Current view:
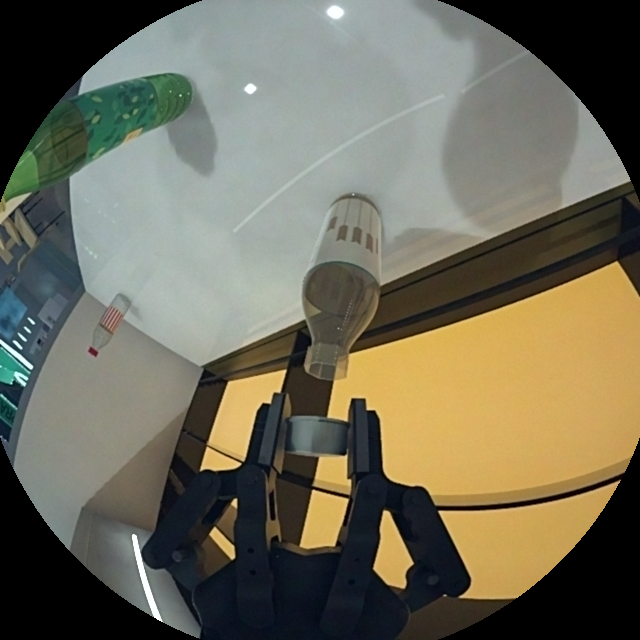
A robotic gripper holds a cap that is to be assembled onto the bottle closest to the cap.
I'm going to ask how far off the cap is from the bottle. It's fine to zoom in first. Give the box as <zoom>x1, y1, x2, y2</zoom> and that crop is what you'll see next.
<zoom>240, 300, 400, 460</zoom>
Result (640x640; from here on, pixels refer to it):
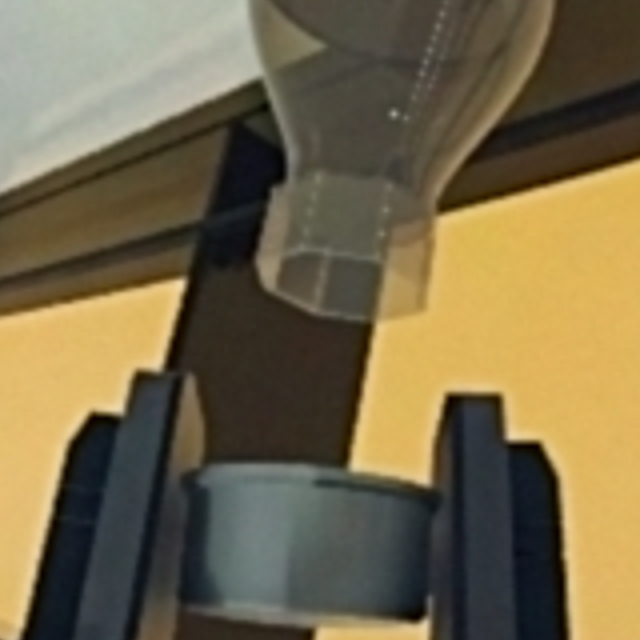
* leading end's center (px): x=311, y=494
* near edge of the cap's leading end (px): x=317, y=466
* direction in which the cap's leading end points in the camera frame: [0.07, -0.80, 0.59]
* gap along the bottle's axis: 32.1 mm
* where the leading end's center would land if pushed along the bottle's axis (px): x=356, y=266
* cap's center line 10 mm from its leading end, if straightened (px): x=295, y=570
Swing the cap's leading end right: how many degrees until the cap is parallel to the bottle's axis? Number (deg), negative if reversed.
+6.5
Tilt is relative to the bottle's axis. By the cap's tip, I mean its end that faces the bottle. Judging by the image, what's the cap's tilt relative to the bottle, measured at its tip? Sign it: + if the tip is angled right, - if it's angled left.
-6.5°
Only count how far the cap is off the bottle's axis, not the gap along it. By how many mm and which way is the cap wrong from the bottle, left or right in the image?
1.3 mm right
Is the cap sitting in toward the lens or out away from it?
in
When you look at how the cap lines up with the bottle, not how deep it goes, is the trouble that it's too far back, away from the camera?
No
